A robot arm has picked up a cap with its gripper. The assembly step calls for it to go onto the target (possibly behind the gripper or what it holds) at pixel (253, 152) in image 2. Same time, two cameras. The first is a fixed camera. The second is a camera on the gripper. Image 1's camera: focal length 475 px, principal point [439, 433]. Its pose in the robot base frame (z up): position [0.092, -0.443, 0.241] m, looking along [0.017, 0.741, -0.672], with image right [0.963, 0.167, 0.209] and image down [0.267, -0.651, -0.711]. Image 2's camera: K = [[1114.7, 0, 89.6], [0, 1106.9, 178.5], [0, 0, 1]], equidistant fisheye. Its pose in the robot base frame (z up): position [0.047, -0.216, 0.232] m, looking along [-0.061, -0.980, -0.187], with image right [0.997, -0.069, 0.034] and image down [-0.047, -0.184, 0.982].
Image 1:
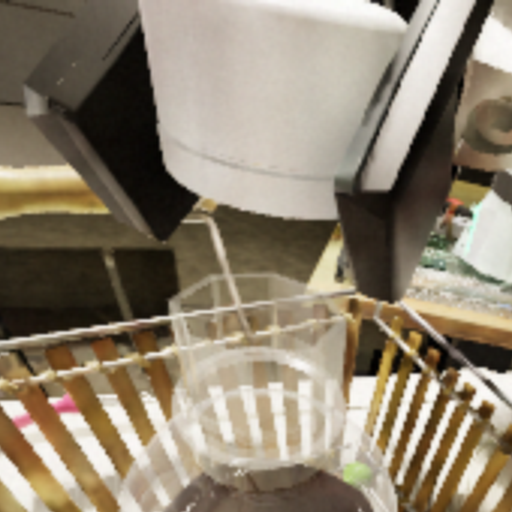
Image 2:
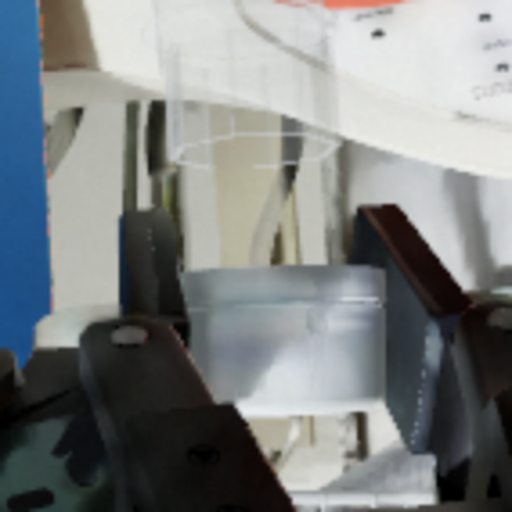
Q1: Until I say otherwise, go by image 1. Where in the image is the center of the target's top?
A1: [260, 311]
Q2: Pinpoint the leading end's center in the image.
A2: [286, 172]
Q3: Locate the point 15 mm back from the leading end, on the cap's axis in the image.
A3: [281, 37]
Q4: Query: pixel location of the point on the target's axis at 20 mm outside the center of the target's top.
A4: [253, 174]
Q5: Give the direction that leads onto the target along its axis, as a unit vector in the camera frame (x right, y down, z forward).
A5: [-0.21, 0.71, 0.67]
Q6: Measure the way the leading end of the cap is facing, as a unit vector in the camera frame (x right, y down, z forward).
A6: [-0.18, 0.70, 0.69]
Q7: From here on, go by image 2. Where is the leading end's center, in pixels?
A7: [275, 274]
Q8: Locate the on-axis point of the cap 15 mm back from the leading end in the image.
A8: [278, 379]
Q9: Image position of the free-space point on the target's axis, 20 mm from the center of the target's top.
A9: [261, 284]
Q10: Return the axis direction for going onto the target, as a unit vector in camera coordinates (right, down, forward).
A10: [-0.03, -0.98, 0.19]
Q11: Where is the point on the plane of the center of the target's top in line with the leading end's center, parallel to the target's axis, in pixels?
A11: [267, 142]
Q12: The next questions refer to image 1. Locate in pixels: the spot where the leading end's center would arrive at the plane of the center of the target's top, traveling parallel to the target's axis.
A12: [287, 295]
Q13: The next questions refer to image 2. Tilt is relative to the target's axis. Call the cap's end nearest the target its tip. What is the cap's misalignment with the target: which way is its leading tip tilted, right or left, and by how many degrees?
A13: Right, 2 degrees
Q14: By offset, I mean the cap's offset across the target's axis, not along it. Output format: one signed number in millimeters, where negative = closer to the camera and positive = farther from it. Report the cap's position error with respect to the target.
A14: -7
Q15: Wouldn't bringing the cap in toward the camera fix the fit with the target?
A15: No
